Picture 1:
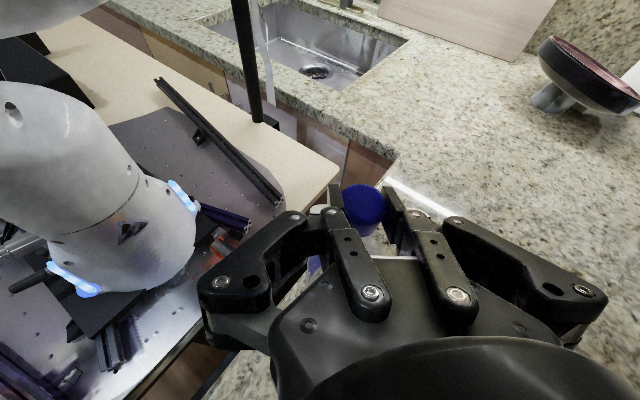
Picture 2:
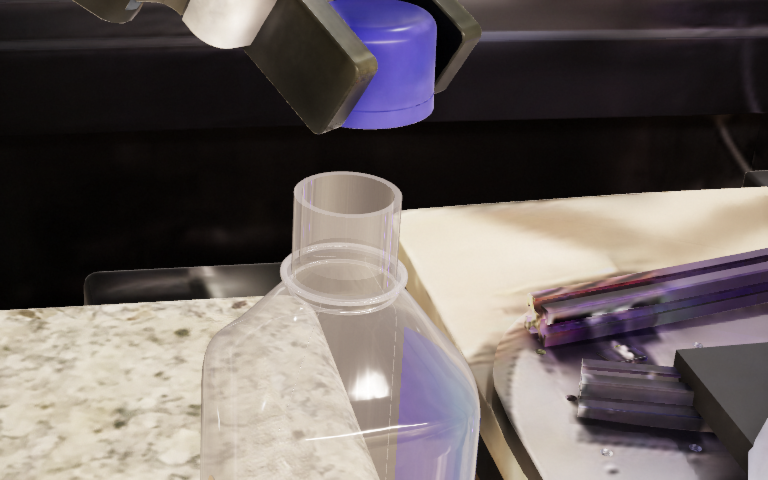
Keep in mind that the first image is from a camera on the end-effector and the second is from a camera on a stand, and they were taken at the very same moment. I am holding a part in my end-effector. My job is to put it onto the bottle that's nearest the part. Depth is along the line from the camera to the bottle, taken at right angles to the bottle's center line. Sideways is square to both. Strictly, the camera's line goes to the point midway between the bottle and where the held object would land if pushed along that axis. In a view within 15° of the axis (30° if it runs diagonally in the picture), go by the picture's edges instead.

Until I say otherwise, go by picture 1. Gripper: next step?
Swing the part's tail end 3° to the far side, pivoting on its leading end. Move the part 4 mm right. Then push it straight on.
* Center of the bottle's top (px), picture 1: (356, 233)
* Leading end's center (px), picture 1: (356, 217)
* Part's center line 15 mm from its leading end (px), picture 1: (361, 207)
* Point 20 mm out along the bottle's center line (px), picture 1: (361, 220)
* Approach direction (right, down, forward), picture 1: [-0.05, 0.57, 0.82]
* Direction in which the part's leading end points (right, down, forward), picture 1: [-0.05, 0.51, 0.86]
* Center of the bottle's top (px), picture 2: (348, 193)
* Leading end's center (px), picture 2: (367, 107)
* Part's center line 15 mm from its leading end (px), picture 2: (368, 43)
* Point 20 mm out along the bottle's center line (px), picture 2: (352, 113)
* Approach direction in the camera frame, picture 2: [-0.06, 0.89, 0.45]
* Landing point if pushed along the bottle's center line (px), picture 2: (362, 191)
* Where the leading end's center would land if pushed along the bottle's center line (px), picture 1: (352, 231)
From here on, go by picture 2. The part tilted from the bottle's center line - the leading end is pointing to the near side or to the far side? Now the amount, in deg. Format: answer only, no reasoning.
3° to the near side
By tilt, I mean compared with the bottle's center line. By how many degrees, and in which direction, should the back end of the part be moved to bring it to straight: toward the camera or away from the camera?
3°, toward the camera
